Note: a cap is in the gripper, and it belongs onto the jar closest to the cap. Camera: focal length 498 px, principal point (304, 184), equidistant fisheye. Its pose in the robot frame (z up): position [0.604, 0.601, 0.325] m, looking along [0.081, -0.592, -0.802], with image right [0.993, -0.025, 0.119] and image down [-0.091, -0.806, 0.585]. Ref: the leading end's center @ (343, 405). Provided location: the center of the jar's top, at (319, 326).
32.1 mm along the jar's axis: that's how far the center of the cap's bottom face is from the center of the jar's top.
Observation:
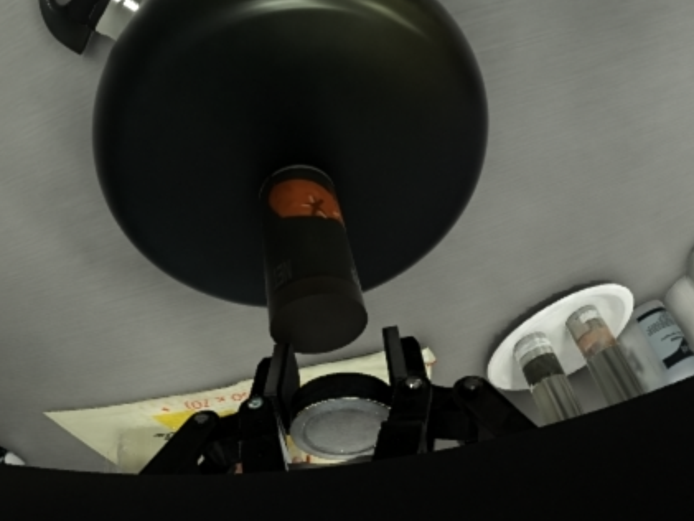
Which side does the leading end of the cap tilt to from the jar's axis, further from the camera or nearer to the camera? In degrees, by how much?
Further, 9°

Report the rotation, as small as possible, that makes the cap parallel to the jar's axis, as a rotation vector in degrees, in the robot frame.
[9, 7, 0]

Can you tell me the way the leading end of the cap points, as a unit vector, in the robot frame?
[0.12, -0.15, -0.98]

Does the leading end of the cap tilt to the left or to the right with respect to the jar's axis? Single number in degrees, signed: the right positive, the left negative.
6

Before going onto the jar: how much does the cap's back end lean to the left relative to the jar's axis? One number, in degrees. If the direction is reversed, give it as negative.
6

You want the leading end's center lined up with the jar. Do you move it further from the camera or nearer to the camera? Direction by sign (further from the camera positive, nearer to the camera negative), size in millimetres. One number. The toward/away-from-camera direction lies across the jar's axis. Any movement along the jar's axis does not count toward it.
-11

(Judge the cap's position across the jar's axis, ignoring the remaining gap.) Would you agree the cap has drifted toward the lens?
No
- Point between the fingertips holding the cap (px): (340, 351)
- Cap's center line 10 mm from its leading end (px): (344, 426)
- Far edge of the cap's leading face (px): (347, 434)
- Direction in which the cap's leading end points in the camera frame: [0.01, -0.46, 0.89]
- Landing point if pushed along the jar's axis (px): (330, 340)
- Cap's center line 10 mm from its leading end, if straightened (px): (347, 428)
